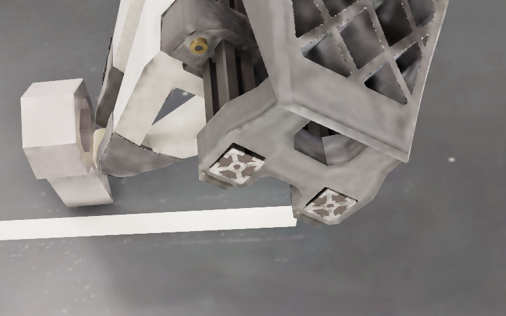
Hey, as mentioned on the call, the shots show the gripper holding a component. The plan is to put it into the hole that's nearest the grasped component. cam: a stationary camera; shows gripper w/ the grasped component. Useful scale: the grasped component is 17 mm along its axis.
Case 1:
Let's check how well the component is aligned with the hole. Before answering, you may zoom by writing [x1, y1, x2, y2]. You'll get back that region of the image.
[0, 60, 200, 260]
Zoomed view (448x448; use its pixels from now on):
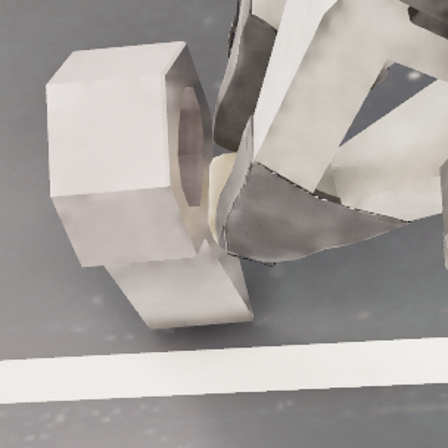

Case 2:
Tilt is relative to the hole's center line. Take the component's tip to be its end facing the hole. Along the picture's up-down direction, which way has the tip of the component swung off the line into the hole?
Downward

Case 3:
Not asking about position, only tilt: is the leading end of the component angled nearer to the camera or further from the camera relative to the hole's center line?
nearer

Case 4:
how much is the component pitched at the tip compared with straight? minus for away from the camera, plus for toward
+2.7°
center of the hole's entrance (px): [191, 148]
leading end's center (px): [211, 201]
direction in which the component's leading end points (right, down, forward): [-0.99, 0.13, 0.03]
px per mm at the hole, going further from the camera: 1.6
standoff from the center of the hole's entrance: 1.6 mm
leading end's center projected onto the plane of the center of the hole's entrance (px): [201, 202]
